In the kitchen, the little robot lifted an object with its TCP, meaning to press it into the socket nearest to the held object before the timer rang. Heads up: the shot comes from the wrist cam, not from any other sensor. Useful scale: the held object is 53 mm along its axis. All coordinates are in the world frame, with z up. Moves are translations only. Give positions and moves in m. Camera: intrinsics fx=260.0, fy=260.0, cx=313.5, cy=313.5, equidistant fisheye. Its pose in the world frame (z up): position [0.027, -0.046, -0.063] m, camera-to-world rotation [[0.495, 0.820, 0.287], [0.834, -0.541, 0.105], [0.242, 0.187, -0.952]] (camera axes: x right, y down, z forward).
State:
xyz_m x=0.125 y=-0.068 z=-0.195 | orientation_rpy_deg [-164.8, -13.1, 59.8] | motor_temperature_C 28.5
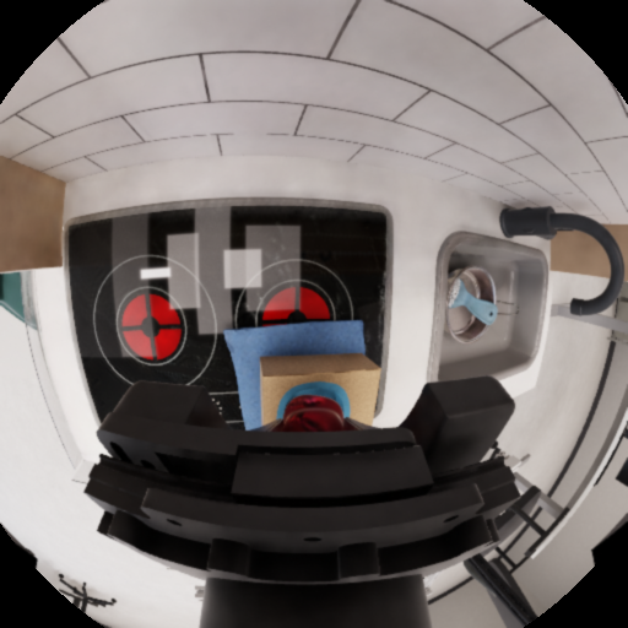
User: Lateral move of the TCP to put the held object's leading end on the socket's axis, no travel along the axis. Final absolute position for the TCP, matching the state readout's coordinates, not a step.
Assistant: x=0.129 y=-0.068 z=-0.195
